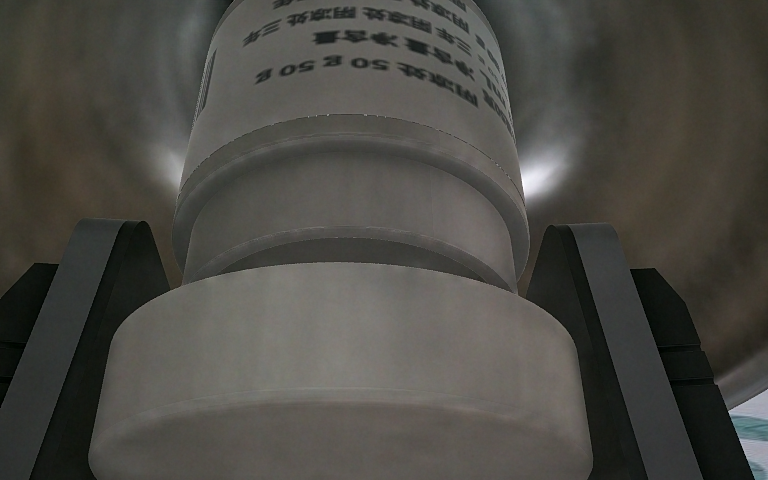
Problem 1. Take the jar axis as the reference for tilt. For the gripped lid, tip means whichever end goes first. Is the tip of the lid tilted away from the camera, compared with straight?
No

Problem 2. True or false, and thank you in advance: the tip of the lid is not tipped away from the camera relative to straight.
True

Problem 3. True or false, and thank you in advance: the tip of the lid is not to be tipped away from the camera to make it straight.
False

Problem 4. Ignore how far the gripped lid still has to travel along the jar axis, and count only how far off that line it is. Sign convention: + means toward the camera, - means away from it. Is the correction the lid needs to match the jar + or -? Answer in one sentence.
The correction is -.

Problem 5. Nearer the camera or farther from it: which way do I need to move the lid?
Farther from it.
